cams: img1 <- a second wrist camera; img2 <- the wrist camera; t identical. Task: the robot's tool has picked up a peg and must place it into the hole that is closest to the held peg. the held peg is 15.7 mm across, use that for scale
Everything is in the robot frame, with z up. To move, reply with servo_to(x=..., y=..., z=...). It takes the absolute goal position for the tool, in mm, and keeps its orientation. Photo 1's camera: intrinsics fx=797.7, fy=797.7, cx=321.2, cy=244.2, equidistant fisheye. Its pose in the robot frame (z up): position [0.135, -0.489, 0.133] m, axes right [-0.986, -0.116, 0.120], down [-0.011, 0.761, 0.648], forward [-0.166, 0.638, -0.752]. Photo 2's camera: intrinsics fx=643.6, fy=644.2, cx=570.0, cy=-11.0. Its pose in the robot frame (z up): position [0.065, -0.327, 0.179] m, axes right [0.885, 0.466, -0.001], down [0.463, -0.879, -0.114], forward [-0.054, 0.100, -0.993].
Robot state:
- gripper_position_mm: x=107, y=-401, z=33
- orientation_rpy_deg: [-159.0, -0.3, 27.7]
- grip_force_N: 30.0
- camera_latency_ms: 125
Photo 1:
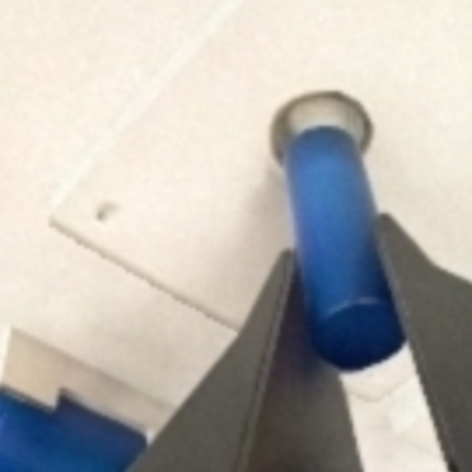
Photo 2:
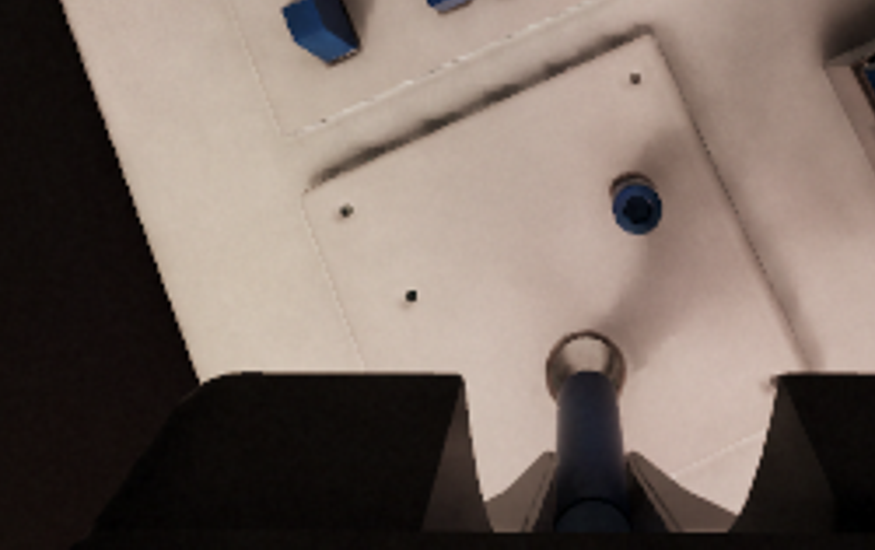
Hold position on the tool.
servo_to(x=107, y=-401, z=33)
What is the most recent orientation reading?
[-159.0, -0.3, 27.7]
